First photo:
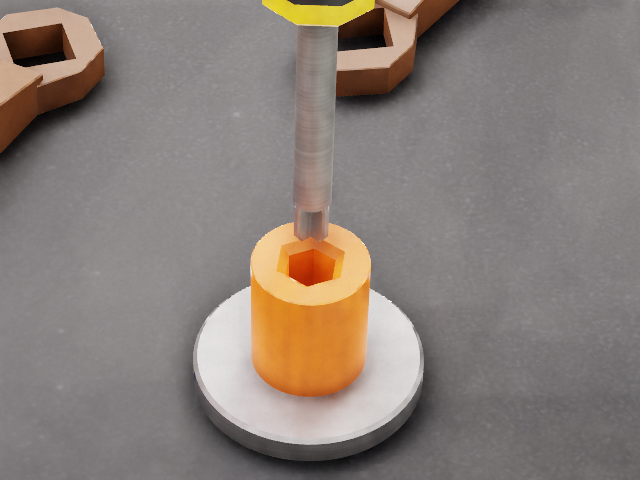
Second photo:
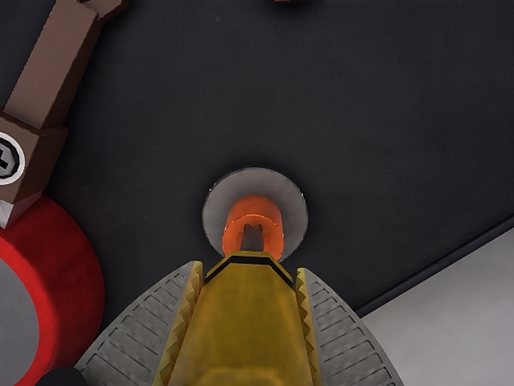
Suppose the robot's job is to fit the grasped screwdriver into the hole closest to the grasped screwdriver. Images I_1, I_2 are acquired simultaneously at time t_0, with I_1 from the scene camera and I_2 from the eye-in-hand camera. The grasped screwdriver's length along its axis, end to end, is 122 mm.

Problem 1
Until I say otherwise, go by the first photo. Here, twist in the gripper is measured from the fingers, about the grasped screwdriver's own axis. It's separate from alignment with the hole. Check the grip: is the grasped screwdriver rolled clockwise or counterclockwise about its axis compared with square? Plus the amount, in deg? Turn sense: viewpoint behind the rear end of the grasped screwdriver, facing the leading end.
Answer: 0°
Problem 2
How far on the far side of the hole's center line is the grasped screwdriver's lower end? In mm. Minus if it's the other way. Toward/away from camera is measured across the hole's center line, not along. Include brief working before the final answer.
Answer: The first photo: leading end at (311, 234), hole at (310, 261)
The second photo: leading end at (253, 231), hole at (253, 244)
Let g be the gap along the axis, d the offset away from the first photo's camera, and s the offset to the right in the first photo
s ≈ -0.1 mm
In the first photo it looks 6.4 mm out along the axis: 0.71 g + 0.7 d = 6.4
In the second photo it looks -5.6 mm out along the axis: 0.4 g - 0.92 d - 0.03 s = -5.6
Solving: g = 2.1 mm, d = 7.0 mm
Answer: +7.0
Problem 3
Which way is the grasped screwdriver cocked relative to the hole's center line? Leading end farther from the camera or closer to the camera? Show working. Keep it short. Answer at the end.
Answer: If it were straight, the grasped screwdriver would be seen about 46° from end-on
It's seen about 52° from end-on
Its rear end leans 52 - 46 = 6° farther from the camera, so its leading end points closer to the camera
Answer: Closer
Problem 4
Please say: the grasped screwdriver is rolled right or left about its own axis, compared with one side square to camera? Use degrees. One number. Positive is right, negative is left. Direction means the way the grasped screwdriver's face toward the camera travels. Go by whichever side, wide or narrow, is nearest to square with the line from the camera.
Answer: 0
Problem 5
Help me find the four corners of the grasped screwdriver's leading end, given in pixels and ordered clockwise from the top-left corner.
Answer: (295, 223), (327, 225), (326, 244), (294, 243)
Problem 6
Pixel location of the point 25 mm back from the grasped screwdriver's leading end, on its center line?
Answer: (313, 147)
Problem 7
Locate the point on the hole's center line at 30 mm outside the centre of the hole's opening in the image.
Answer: (312, 165)
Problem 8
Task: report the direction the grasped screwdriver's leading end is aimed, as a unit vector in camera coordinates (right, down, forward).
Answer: [-0.03, 0.79, 0.61]
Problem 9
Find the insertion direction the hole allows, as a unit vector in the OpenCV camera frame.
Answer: [-0.02, 0.72, 0.70]
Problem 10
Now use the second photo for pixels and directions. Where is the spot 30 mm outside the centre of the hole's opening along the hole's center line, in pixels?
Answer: (250, 275)
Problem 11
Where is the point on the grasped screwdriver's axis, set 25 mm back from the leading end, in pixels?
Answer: (251, 248)
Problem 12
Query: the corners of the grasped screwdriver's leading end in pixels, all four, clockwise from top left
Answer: (245, 222), (262, 223), (261, 239), (244, 239)
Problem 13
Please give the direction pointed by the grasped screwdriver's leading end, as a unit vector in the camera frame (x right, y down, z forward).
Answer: [0.01, -0.17, 0.99]
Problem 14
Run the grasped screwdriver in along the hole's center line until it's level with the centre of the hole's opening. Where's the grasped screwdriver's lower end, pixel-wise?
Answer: (253, 229)
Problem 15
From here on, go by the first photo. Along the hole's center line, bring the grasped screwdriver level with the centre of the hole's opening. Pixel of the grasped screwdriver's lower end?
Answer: (310, 240)
